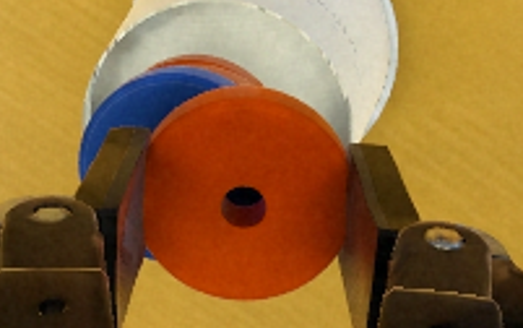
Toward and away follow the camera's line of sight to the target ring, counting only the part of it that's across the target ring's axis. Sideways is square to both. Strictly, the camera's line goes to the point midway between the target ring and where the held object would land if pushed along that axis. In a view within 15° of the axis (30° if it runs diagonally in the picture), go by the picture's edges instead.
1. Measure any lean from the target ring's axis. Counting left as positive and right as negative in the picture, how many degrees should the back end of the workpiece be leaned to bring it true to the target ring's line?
7°

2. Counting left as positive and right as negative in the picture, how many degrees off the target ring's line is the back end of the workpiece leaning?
-7°

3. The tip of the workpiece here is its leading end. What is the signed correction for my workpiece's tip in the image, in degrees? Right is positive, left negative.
7°

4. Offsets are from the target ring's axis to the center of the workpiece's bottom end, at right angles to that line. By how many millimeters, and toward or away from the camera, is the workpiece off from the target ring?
6 mm toward the camera.

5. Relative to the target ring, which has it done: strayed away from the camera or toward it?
toward

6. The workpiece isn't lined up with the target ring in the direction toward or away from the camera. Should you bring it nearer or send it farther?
Farther

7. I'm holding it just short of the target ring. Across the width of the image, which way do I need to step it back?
To the left.

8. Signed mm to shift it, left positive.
12 mm

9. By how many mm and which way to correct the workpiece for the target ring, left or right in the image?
12 mm left
